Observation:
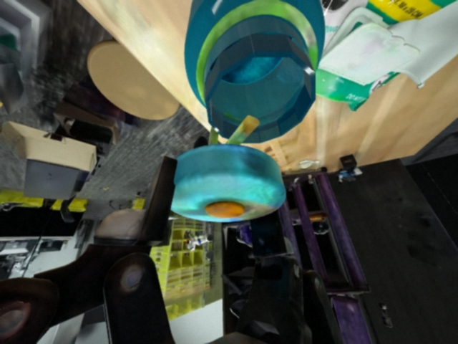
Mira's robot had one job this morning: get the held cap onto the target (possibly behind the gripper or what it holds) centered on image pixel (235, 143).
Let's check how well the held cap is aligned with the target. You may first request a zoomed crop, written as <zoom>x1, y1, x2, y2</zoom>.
<zoom>140, 70, 310, 240</zoom>
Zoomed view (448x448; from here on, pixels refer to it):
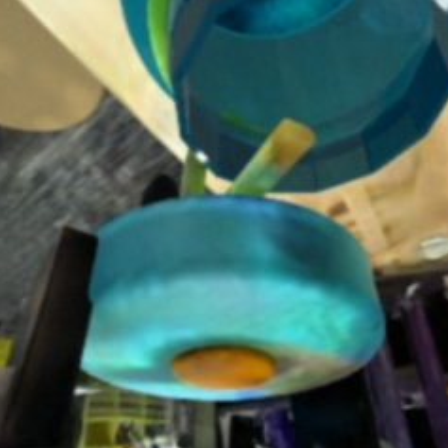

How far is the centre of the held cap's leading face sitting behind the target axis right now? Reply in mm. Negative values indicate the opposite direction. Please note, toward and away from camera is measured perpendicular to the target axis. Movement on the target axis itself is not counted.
1.0

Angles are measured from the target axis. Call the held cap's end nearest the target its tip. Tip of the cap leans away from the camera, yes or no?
Yes

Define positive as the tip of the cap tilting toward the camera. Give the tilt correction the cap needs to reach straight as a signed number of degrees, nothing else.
8.3

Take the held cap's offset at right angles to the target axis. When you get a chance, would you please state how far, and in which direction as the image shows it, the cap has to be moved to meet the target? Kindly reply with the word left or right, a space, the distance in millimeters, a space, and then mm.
right 8.8 mm
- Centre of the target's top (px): [252, 193]
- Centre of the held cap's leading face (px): [223, 293]
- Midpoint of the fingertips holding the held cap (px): [216, 290]
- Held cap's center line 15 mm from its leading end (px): [224, 351]
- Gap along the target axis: 28.6 mm
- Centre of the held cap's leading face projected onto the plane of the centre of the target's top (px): [220, 197]
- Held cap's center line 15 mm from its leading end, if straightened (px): [225, 354]
